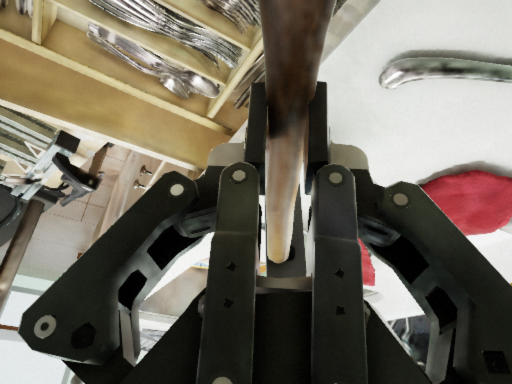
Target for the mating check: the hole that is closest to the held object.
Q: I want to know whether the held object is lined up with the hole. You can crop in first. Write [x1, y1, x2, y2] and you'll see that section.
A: [230, 200, 330, 300]
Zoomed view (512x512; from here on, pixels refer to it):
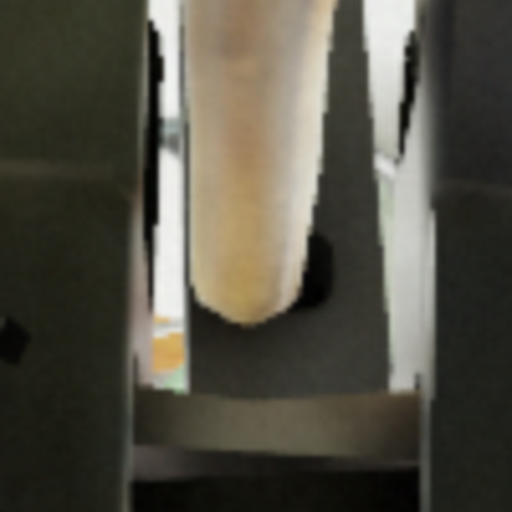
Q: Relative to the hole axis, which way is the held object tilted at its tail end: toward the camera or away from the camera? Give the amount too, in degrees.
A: Toward, 1.2°
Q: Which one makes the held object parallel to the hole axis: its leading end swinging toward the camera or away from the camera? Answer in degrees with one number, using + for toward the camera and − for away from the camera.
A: 1.2
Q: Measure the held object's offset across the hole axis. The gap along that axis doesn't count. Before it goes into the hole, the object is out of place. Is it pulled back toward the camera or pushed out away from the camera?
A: Pulled back
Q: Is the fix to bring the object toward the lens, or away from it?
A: Away from the lens, 3.0 mm.
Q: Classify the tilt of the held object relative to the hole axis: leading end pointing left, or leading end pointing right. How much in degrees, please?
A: Right, 0.4°
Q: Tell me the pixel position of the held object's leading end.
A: (246, 281)
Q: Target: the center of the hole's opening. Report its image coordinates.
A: (277, 267)
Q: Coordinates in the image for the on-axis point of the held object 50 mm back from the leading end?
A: (255, 149)
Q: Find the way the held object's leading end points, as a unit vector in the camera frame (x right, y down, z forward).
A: [0.03, 0.48, 0.87]
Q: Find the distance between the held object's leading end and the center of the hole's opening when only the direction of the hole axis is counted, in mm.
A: 0.3 mm
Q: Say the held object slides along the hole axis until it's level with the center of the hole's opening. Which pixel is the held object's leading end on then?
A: (246, 282)
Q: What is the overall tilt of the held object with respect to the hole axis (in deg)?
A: 1.3°
